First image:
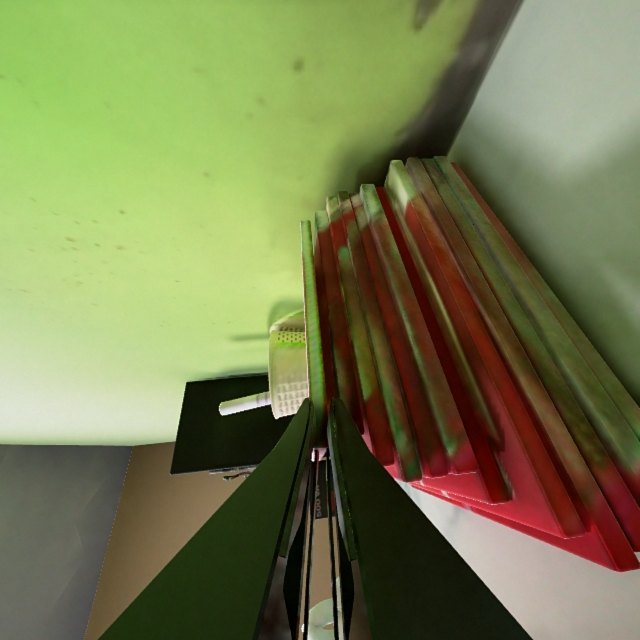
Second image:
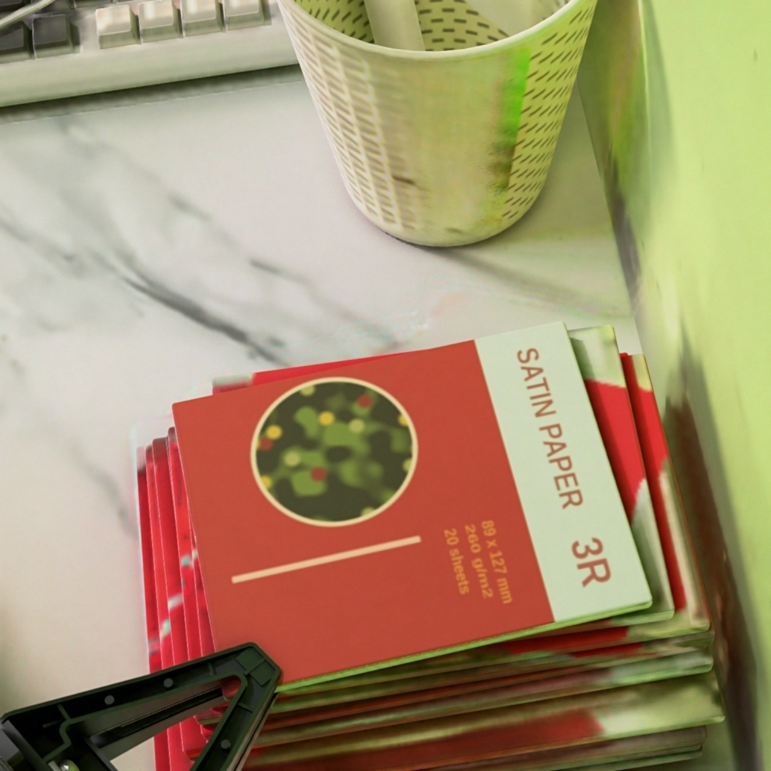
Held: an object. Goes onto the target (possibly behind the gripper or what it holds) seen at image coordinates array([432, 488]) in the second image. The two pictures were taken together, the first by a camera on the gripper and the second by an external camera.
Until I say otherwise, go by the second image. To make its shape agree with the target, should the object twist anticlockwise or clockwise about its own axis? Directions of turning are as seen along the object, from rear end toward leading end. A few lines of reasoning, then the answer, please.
Across its leading end, its midline runs from (198, 551) to (605, 462)
Matched to the target, that would run from (195, 532) to (610, 480)
So it's rolled about 6° anticlockwise
So: Clockwise
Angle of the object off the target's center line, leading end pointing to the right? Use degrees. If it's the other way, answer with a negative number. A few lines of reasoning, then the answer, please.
Leading end at (403, 506)
10 mm back along its center line: (403, 494)
If it were straight, that would be at (402, 494)
The difference has a component of 0.7 px to the right
At about 3.1 px/mm, that's 0.7 / 3.1 = 0.2 mm
Its rear end leans asin(0.2 / 10) = 1° that way, so its leading end points to the left
So: -1
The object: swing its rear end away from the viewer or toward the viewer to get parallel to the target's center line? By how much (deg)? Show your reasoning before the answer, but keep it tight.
If it were straight, the object would be seen about 23° from end-on
It's seen about 23° from end-on
Its rear end leans 23 - 23 = 0°
So: 0°
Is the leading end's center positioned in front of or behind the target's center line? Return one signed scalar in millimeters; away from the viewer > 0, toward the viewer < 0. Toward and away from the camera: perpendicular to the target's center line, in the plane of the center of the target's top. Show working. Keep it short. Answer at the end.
The second image: leading end at (403, 506), target at (432, 488)
The first image: leading end at (315, 344), target at (321, 334)
Let g be the gap along the axis, d the offset away from the second image's camera, and s the offset to the right in the second image
s ≈ -10.1 mm
In the second image it looks -5.1 mm out along the axis: 0.4 g + 0.92 d + 0.02 s = -5.1
In the first image it looks 4.3 mm out along the axis: 1.0 g + 0.08 d + 0.03 s = 4.3
Solving: g = 5.2 mm, d = -7.6 mm
So: -7.6
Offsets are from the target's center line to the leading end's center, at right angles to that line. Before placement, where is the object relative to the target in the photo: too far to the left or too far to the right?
It's too far to the left.
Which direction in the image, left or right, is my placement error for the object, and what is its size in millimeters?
Left, 10.1 mm
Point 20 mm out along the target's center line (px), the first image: (294, 336)
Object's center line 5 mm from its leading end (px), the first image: (308, 344)
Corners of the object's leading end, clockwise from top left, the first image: (310, 219), (331, 447), (321, 460), (310, 309)
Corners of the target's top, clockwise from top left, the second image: (209, 376), (613, 321), (677, 611), (234, 672)
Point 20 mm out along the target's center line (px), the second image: (431, 464)
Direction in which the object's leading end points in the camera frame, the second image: [0.03, 0.46, 0.89]
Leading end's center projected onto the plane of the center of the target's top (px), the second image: (404, 512)
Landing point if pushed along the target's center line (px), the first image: (323, 343)
